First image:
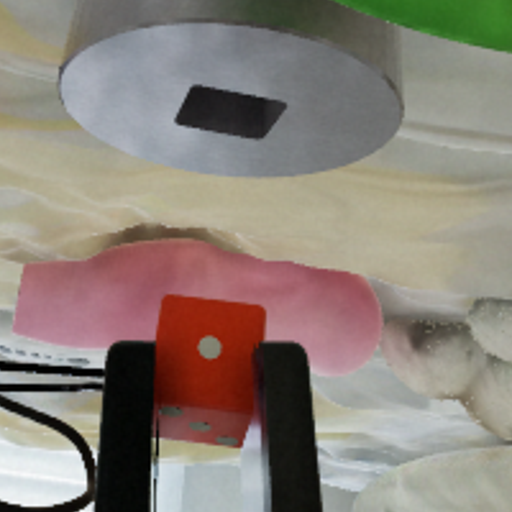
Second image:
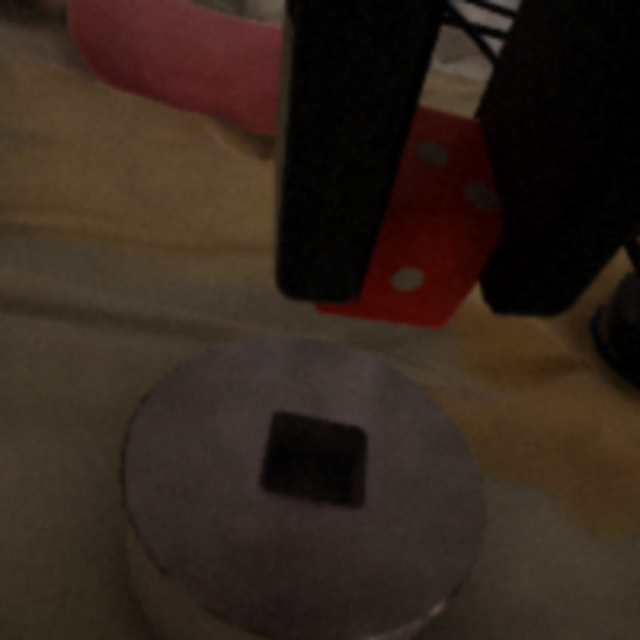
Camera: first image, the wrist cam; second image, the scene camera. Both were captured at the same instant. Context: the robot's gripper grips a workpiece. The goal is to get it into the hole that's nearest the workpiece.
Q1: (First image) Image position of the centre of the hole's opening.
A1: [229, 113]
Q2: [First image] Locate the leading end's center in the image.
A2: [211, 319]
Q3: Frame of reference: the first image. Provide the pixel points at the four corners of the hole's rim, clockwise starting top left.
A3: [191, 83], [290, 102], [262, 140], [172, 124]
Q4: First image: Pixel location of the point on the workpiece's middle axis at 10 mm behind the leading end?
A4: [204, 386]
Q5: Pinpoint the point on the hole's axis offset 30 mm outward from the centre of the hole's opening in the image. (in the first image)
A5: [211, 293]
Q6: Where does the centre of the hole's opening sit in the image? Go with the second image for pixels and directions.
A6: [317, 457]
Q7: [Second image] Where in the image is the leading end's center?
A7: [373, 271]
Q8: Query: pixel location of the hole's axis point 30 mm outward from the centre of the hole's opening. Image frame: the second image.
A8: [371, 307]
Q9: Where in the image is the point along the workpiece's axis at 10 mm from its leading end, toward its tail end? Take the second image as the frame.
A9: [408, 202]
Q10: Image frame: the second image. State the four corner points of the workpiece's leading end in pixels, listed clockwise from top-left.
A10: [306, 209], [426, 232], [443, 335], [310, 317]
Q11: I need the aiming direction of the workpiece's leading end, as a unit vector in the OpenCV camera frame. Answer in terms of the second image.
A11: [-0.28, 0.42, 0.86]
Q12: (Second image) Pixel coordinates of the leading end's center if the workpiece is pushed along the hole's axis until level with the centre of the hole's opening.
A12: [313, 446]
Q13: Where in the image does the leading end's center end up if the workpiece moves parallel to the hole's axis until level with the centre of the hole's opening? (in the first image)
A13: [230, 119]
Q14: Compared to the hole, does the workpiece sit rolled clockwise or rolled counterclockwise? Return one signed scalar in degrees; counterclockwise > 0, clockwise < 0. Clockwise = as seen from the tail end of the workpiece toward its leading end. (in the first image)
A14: 10
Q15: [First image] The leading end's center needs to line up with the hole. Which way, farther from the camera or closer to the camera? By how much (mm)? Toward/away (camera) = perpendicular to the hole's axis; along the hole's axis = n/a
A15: 2.1 mm closer
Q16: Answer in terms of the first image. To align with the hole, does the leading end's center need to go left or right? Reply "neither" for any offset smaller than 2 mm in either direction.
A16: neither
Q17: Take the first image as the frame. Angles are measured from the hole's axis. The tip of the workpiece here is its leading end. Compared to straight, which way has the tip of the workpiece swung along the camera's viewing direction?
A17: Away from the camera
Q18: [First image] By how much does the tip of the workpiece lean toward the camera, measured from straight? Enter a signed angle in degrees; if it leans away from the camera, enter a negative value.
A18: -14°
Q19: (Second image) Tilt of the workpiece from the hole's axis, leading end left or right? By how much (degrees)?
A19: 6° left
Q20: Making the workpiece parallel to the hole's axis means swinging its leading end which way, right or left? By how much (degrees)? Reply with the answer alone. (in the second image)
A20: 6° right
